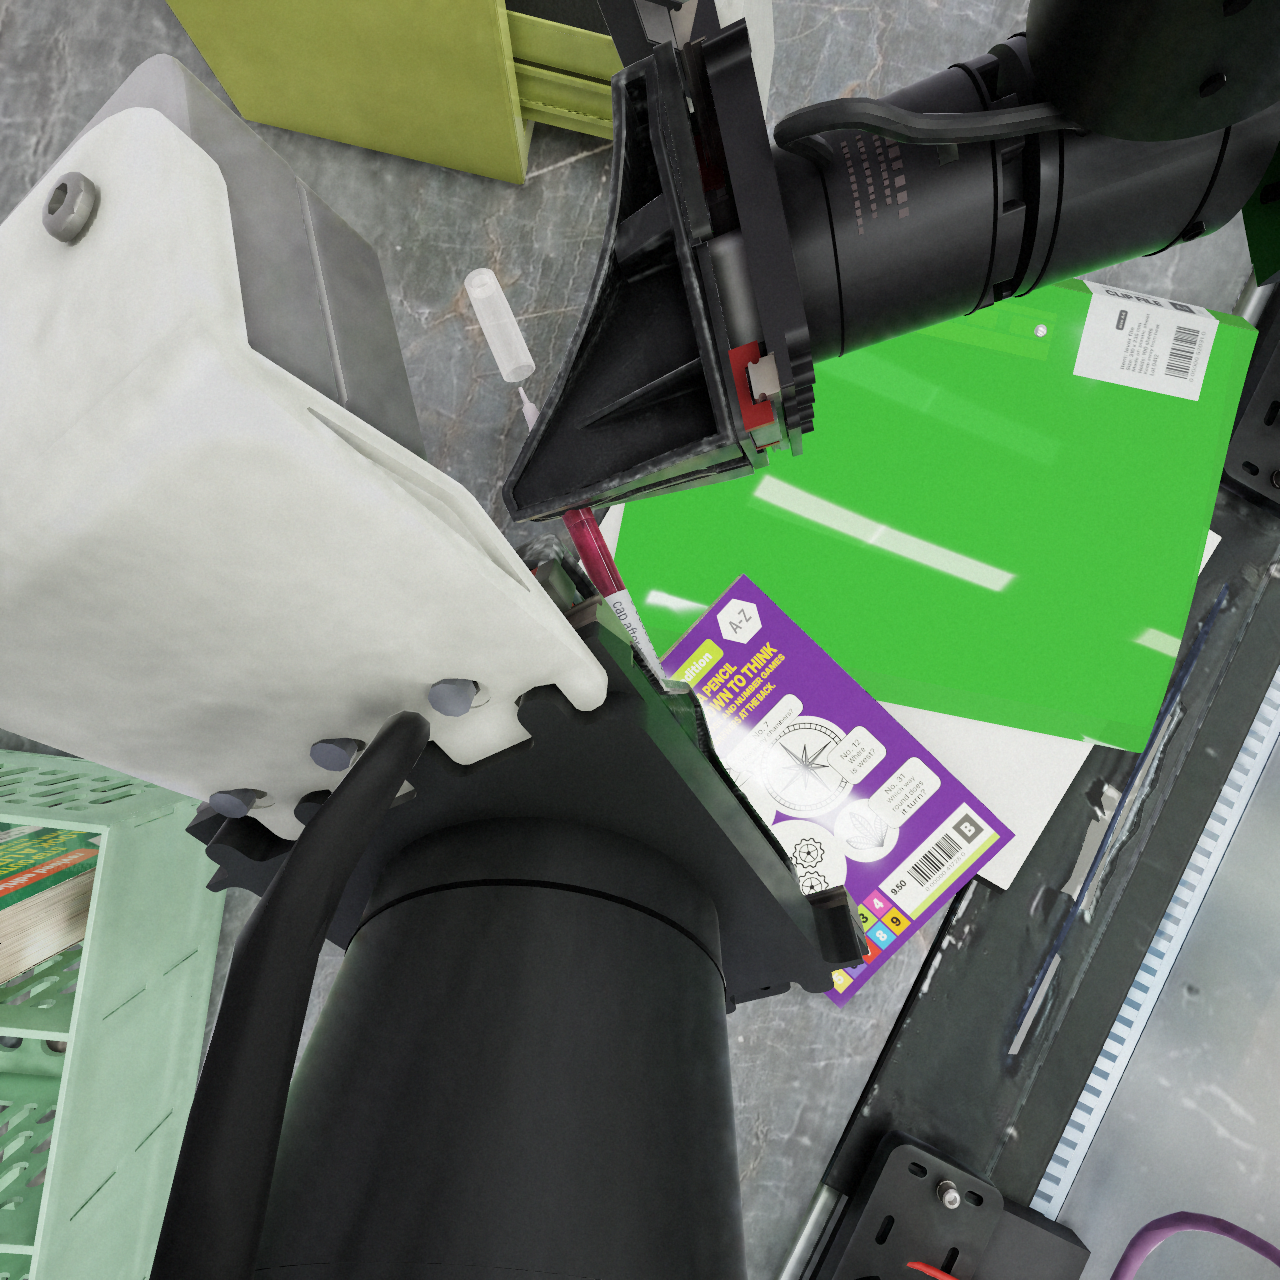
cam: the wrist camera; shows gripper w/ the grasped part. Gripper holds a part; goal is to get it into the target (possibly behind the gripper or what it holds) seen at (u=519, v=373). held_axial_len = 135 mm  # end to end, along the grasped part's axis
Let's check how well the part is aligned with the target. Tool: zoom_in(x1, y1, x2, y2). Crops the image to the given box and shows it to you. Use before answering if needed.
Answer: zoom_in(470, 340, 570, 440)
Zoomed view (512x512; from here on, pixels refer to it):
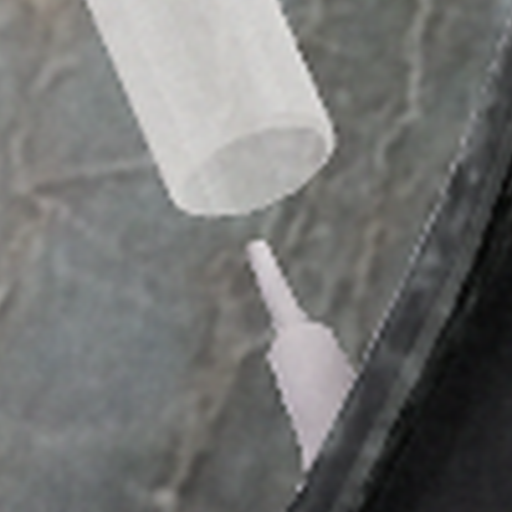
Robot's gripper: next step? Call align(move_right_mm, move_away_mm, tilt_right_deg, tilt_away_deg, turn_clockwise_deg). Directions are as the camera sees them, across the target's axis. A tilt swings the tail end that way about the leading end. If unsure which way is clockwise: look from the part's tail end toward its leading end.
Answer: align(1.9, -1.0, -1, 1, 0)
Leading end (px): (255, 246)
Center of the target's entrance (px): (255, 170)
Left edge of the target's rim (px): (183, 200)
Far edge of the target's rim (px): (268, 203)
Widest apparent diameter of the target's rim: 154 px
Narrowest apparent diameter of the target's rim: 73 px
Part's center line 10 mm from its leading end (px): (318, 384)
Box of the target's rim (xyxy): [182, 124, 326, 214]
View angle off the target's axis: 65 degrees
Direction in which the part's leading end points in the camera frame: [-0.41, -0.91, 0.02]
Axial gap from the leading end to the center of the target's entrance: 4.1 mm
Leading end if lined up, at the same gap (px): (279, 228)
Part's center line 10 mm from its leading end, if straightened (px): (316, 386)
